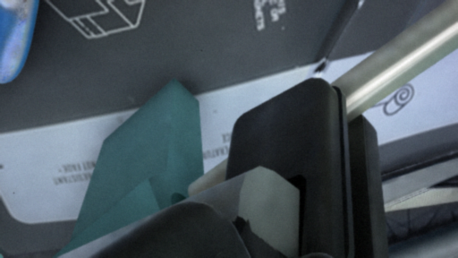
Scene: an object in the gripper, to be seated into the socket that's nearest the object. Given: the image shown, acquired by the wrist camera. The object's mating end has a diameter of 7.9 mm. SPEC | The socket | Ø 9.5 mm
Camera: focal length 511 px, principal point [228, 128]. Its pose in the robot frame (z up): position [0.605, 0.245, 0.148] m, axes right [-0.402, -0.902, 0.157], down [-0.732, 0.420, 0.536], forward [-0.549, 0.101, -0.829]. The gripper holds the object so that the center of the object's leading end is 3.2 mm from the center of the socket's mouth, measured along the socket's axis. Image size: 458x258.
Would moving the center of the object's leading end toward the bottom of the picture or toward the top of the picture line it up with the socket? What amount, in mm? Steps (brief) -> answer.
Leading end at [198, 201], socket at [186, 211]
Gap along the axis ≈ 3.2 mm
Pushed straight in, it lands at [187, 210]
Its miss has a component of 0.4 px toward the top of the picture
Scale that way ≈ 4.77 px/mm
Offset = 0.4 / 4.77 = 0.1 mm
=> down, 0.1 mm

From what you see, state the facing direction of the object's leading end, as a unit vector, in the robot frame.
[-0.28, 0.95, -0.09]

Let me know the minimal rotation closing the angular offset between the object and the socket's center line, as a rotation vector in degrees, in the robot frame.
[5, 1, 0]

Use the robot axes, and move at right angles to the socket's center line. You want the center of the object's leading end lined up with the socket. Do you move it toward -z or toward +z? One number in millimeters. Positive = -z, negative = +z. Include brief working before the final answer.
Move toward the bottom of the picture ≈ 0.1 mm, along [-0.78, -0.24, 0.58]
Move further from the camera ≈ -0.4 mm, along [-0.55, -0.17, -0.82]
z: 0.1 × 0.58 + -0.4 × -0.82 = 0.4 mm
=> -0.4

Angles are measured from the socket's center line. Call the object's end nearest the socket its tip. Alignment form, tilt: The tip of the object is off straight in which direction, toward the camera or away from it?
The tip is off straight by 4° away from the camera.

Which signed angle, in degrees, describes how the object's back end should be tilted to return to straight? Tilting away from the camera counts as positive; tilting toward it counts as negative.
+4°

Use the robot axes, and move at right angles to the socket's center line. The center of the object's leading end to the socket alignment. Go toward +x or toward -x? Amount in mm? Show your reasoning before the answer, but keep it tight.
Move toward the bottom of the picture ≈ 0.1 mm, along [-0.78, -0.24, 0.58]
Move further from the camera ≈ -0.4 mm, along [-0.55, -0.17, -0.82]
x: 0.1 × -0.78 + -0.4 × -0.55 = 0.1 mm
=> +x, 0.1 mm

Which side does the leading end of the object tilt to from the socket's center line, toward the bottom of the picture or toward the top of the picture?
up

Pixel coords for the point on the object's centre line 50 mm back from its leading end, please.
[406, 56]

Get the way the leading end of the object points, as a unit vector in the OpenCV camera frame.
[-0.76, 0.56, 0.33]

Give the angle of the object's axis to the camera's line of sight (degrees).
64°

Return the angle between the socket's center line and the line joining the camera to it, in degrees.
66°

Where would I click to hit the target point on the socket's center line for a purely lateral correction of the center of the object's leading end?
[197, 202]
